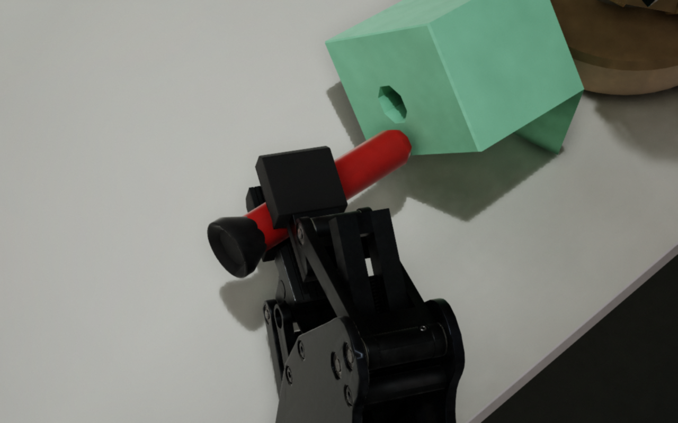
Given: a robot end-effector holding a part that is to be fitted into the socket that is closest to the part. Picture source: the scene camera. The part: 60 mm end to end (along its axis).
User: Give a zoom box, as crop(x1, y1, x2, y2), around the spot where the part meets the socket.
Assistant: crop(320, 30, 500, 210)
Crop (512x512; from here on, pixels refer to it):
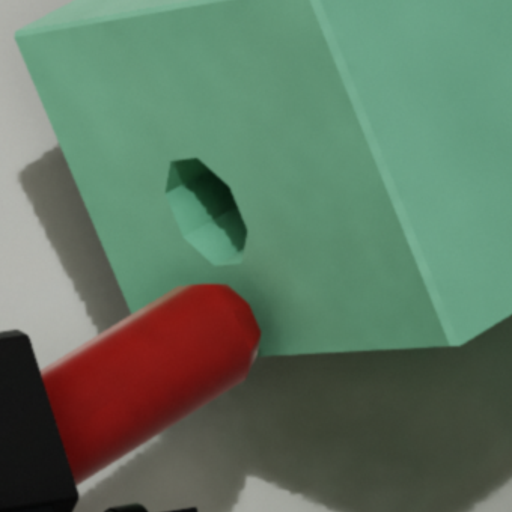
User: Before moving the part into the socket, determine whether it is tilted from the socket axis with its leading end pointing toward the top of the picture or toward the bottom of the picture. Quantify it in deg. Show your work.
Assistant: Leading end at (235, 318)
20 mm back along its center line: (75, 417)
If it were straight, that would be at (74, 412)
The difference has a component of 4.7 px toward the bottom of the picture
At about 10.9 px/mm, that's 4.7 / 10.9 = 0.4 mm
Its tail end leans asin(0.4 / 20) = 1° that way, so its leading end points toward the top of the picture
=> Up, 1°
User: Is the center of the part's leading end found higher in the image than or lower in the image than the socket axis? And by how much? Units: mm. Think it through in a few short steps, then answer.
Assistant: Leading end at (235, 318), socket at (205, 212)
Gap along the axis ≈ 2.2 mm
Pushed straight in, it lands at (252, 308)
Its miss has a component of 106.1 px toward the bottom of the picture
Scale that way ≈ 10.66 px/mm
Offset = 106.1 / 10.66 = 10.0 mm
=> Lower, 10.0 mm
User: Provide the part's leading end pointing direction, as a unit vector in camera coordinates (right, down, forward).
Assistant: [0.75, -0.47, 0.46]
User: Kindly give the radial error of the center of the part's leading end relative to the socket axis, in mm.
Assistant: 10.0 mm
